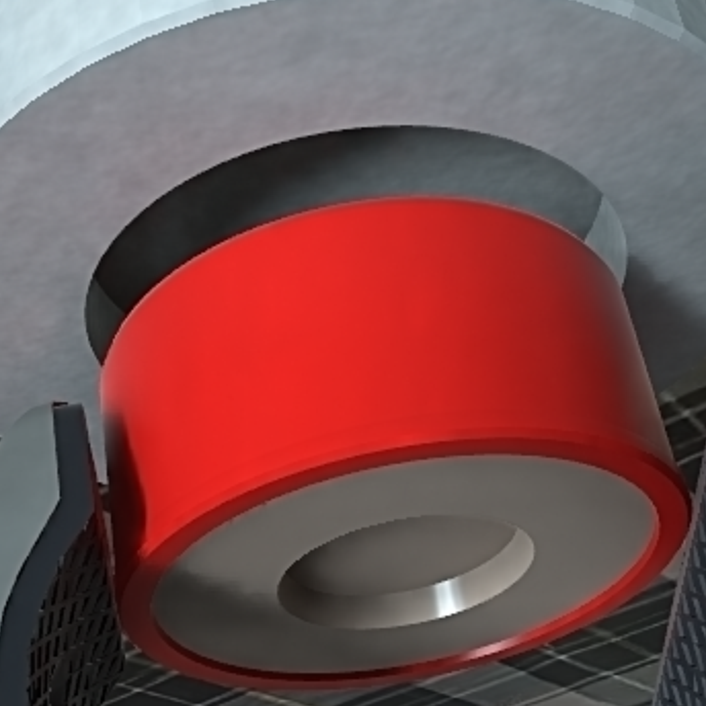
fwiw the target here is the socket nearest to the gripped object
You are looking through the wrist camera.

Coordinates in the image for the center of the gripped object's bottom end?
[364, 358]
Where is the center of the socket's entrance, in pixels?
[359, 310]
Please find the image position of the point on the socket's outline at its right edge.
[626, 268]
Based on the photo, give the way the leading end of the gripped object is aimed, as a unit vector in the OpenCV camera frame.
[-0.17, -0.86, 0.49]
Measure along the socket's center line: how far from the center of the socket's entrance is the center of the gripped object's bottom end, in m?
0.003 m
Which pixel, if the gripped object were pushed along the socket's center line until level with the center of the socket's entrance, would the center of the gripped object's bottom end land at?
[360, 332]
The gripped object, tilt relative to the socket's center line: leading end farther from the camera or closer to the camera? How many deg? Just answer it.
0°
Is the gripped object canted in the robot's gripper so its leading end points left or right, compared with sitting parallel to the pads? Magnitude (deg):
Left, 11°
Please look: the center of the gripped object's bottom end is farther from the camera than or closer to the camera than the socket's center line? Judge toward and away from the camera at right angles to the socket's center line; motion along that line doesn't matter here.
Farther
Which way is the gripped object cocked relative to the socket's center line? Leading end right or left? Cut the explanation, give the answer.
Left
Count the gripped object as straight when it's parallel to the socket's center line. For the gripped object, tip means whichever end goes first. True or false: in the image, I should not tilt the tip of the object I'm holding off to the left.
True
